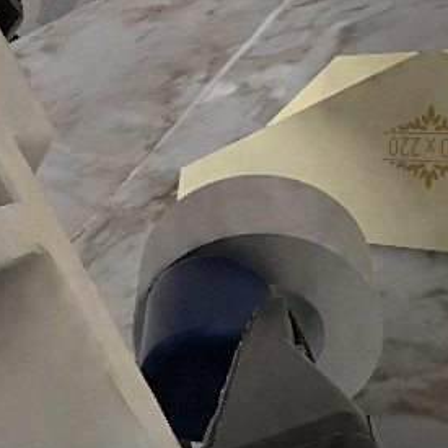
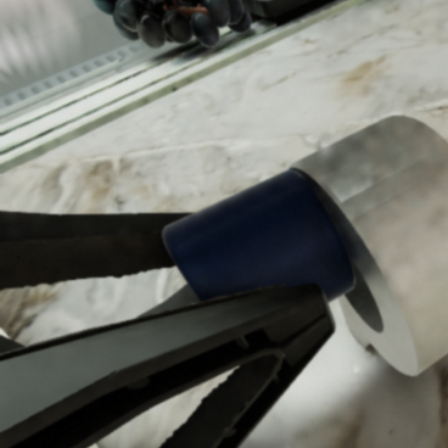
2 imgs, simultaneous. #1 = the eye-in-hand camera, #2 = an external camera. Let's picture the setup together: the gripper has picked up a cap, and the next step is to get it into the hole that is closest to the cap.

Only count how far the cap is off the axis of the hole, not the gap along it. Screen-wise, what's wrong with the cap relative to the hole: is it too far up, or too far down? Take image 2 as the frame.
It's too far up on the screen.
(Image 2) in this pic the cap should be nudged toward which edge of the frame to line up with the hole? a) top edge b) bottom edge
b
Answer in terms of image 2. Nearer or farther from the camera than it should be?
nearer
